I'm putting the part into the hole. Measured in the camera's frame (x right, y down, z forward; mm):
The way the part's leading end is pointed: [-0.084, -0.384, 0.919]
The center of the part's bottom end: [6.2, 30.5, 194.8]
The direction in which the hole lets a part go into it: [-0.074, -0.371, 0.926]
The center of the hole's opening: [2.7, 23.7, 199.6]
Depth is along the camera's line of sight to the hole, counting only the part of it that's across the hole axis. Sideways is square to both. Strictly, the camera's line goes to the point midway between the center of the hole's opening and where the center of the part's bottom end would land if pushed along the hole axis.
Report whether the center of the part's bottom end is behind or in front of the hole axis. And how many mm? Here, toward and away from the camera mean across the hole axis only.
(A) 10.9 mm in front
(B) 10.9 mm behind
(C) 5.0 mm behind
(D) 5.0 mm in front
C

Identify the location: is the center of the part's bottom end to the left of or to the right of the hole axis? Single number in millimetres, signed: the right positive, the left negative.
+2.2

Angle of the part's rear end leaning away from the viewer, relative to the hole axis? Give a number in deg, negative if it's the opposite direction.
+1
